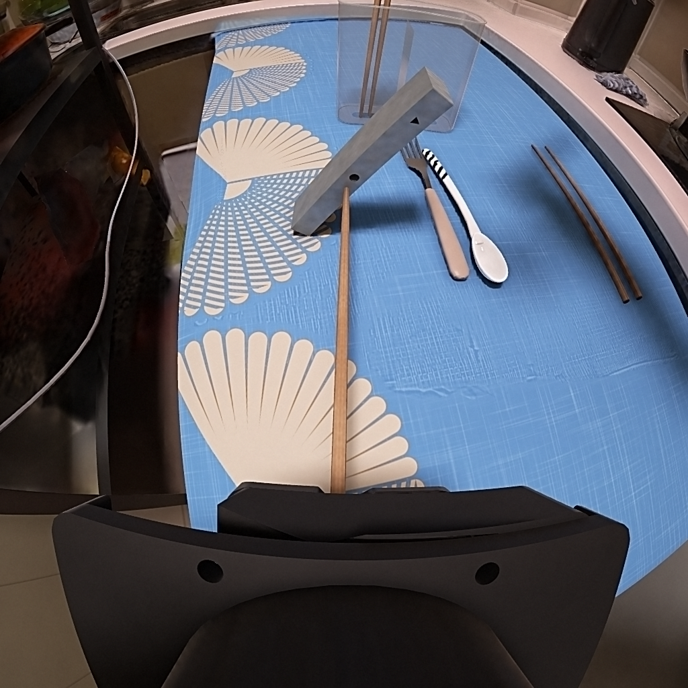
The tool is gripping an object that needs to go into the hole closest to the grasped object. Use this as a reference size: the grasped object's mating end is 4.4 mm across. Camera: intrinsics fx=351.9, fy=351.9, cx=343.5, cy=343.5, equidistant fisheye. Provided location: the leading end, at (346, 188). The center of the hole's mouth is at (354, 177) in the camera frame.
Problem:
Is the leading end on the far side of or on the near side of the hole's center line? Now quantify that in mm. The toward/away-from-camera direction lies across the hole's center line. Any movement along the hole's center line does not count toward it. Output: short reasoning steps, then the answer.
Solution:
Leading end at (346, 188), hole at (354, 177)
Gap along the axis ≈ 0.3 mm
Pushed straight in, it lands at (346, 188)
Its miss has a component of 10.7 px to the far side
Scale that way ≈ 1.06 px/mm
Offset = 10.7 / 1.06 = 10.1 mm
Answer: 10.1 mm to the far side
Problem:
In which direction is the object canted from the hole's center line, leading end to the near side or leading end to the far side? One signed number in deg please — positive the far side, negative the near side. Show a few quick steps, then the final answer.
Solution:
If it were straight, the object would be seen about 43° from end-on
It's seen about 38° from end-on
Its back end leans 43 - 38 = 5° to the near side, so its leading end points to the far side
Answer: 5
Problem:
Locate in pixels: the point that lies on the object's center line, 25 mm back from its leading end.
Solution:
(345, 211)
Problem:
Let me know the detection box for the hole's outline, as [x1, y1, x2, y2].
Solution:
[349, 174, 359, 181]
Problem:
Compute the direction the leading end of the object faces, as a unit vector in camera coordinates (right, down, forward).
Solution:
[0.02, -0.89, 0.45]
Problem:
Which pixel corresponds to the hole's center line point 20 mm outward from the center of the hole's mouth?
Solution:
(354, 197)
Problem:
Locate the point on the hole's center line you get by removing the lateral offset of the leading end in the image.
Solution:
(354, 177)
